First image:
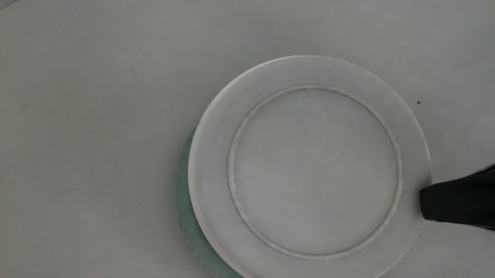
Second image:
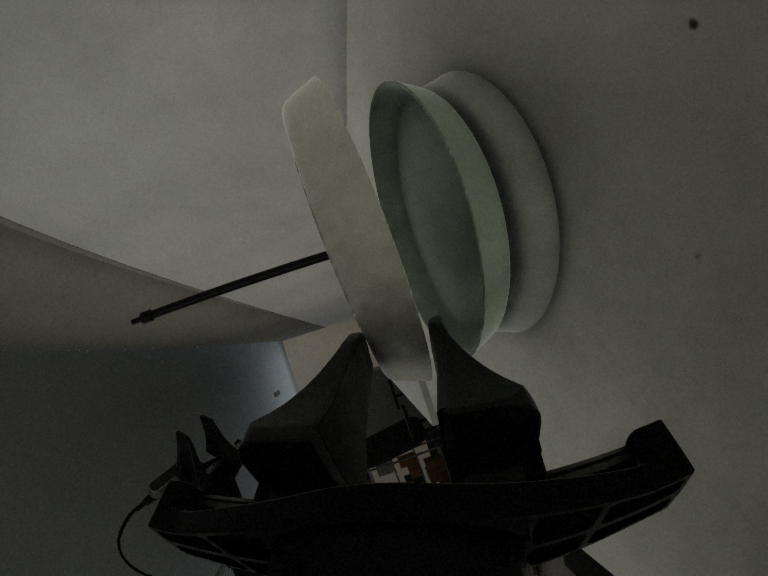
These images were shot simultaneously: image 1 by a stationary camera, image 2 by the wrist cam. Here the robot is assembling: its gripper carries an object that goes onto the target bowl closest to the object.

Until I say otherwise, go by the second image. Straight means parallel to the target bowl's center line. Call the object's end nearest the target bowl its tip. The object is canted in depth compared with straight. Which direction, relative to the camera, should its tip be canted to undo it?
Away from the camera
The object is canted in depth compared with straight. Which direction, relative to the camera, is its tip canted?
Toward the camera
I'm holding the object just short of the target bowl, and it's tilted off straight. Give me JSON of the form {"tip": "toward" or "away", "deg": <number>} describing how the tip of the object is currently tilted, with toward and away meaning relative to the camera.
{"tip": "toward", "deg": 3}
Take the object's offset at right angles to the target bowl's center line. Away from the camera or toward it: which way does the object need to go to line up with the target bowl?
away
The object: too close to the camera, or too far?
Too close
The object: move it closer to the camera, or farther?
Farther
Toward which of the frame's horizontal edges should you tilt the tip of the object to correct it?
Toward the bottom edge
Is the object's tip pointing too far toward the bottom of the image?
No
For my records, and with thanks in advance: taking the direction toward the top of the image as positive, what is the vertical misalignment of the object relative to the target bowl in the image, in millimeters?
+3.7 mm
